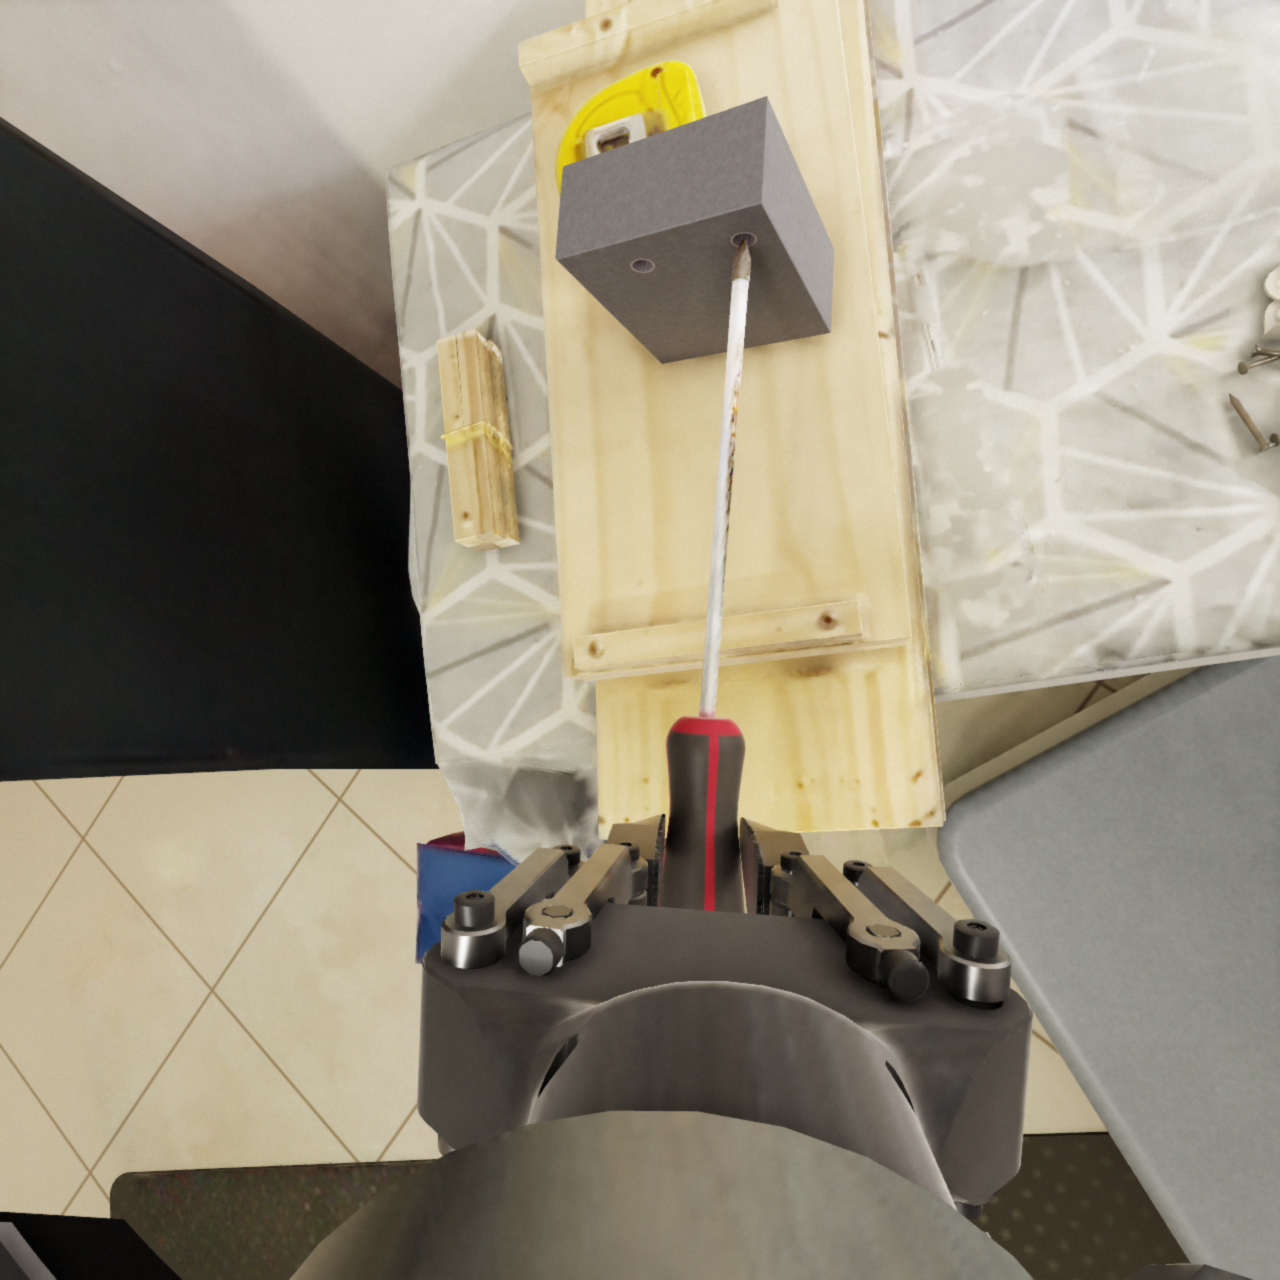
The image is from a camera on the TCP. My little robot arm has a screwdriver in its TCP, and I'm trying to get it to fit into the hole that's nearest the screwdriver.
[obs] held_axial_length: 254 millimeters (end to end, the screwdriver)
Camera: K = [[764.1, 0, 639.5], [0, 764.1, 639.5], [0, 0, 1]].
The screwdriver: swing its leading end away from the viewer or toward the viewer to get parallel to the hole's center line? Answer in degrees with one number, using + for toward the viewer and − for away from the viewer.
-4
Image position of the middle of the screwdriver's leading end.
x=743, y=241
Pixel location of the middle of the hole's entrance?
x=743, y=239
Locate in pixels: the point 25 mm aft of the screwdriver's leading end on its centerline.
x=739, y=322
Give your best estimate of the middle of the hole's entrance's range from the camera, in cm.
26.4 cm
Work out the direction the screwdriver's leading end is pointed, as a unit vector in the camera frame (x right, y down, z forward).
[0.05, -1.00, 0.03]
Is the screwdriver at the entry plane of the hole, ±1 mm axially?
yes
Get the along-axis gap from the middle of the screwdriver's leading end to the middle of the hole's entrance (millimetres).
0.7
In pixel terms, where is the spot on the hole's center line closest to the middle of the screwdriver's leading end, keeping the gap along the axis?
x=743, y=241
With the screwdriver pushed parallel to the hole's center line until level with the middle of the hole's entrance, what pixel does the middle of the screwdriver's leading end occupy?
x=743, y=239
